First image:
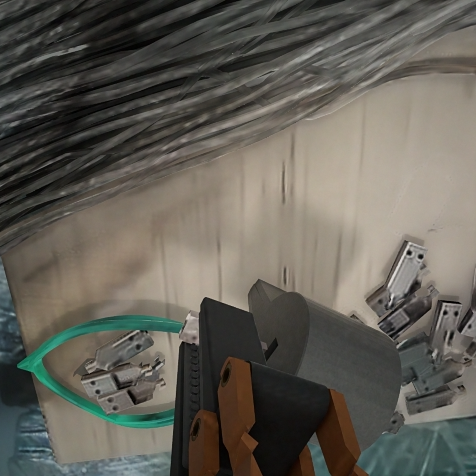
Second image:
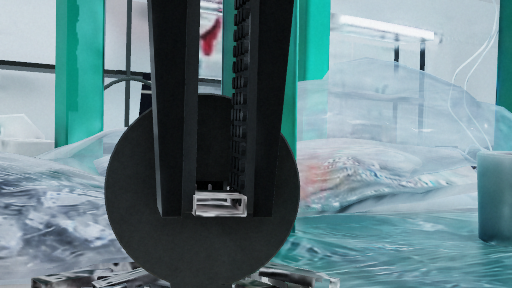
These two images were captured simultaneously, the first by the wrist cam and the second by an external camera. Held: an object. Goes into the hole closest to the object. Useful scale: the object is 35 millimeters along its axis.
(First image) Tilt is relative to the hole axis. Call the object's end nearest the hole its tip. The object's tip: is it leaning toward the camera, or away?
toward
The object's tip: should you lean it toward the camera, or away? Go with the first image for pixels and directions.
away
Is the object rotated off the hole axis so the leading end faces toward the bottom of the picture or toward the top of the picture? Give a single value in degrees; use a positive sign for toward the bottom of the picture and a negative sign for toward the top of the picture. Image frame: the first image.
-5
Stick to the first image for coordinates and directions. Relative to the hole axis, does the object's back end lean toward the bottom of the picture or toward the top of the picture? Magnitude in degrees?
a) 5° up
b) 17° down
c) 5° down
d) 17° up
c
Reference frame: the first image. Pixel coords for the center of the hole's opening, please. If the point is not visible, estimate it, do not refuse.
[268, 352]
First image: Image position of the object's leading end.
[264, 349]
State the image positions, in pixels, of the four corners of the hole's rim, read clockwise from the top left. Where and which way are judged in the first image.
[275, 336], [278, 345], [261, 369], [259, 360]
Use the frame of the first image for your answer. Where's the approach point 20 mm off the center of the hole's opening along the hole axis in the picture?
[226, 335]
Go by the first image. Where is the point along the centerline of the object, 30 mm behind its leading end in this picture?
[196, 328]
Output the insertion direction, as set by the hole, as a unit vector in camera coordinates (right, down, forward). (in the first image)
[0.86, 0.42, 0.30]
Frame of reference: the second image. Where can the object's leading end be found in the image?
[201, 191]
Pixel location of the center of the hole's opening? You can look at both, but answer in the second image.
[203, 190]
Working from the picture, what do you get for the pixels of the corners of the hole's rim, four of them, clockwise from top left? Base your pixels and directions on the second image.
[180, 180], [227, 181], [226, 201], [179, 200]
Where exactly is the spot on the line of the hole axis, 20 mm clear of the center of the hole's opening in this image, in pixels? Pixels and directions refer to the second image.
[205, 197]
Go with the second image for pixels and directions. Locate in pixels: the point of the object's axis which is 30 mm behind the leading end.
[217, 204]
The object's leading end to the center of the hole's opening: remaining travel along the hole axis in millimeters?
2.3 mm
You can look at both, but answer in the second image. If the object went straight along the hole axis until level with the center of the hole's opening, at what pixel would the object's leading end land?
[201, 191]
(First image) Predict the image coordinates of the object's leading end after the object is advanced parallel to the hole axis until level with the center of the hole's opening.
[269, 351]
